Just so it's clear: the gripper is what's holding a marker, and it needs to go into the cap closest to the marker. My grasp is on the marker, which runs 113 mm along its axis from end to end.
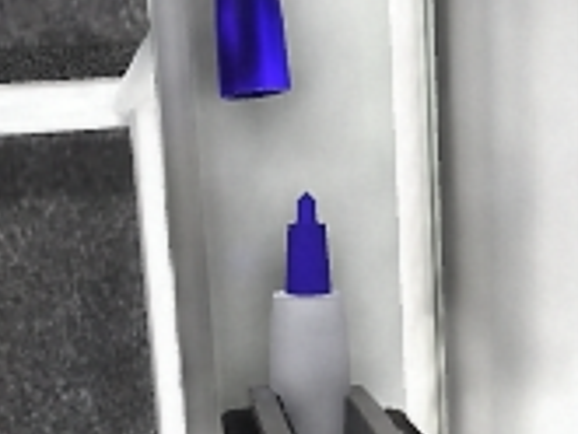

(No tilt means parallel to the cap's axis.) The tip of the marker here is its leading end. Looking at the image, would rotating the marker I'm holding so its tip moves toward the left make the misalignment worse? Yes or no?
No
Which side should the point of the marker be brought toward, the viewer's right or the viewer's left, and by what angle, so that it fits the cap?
The viewer's left, 4°
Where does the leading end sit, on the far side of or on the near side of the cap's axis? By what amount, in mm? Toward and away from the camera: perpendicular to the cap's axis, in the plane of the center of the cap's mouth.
Unclear from this view: probably between 8.0 mm to the near side and 18.0 mm to the far side. A closer look or another angle would help.
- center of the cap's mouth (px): (255, 94)
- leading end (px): (305, 191)
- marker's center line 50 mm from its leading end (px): (311, 416)
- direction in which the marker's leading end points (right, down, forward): [-0.05, -0.99, -0.14]
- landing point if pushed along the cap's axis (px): (297, 87)
